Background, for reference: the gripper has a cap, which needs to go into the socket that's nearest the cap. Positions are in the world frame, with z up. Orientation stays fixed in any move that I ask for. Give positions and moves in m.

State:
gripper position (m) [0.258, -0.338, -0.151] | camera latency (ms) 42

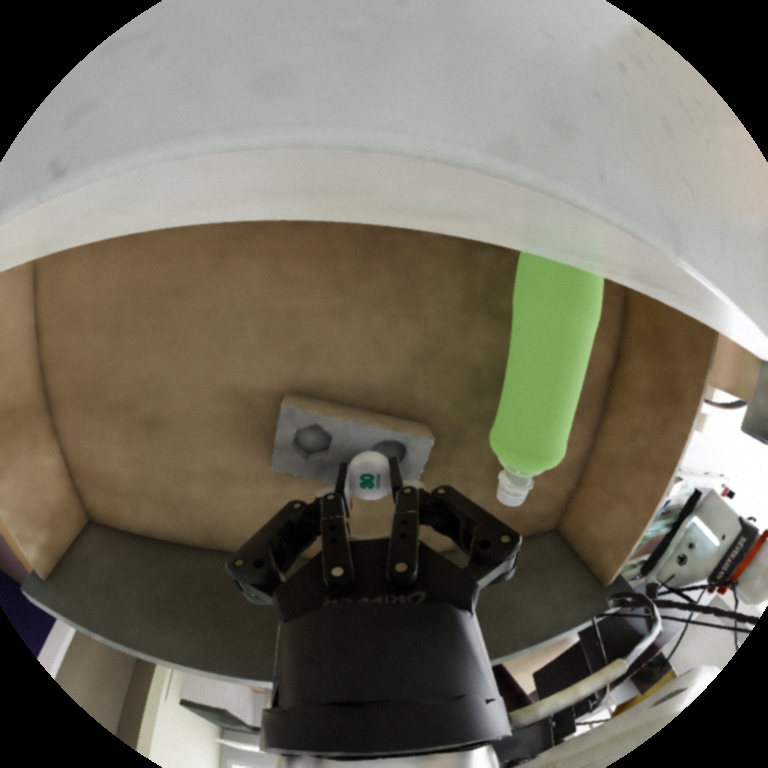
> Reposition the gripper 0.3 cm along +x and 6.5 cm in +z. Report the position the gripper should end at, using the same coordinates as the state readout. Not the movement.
[0.261, -0.338, -0.086]
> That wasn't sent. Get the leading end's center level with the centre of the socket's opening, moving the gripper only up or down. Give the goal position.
[0.258, -0.338, -0.160]
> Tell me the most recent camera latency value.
42 ms
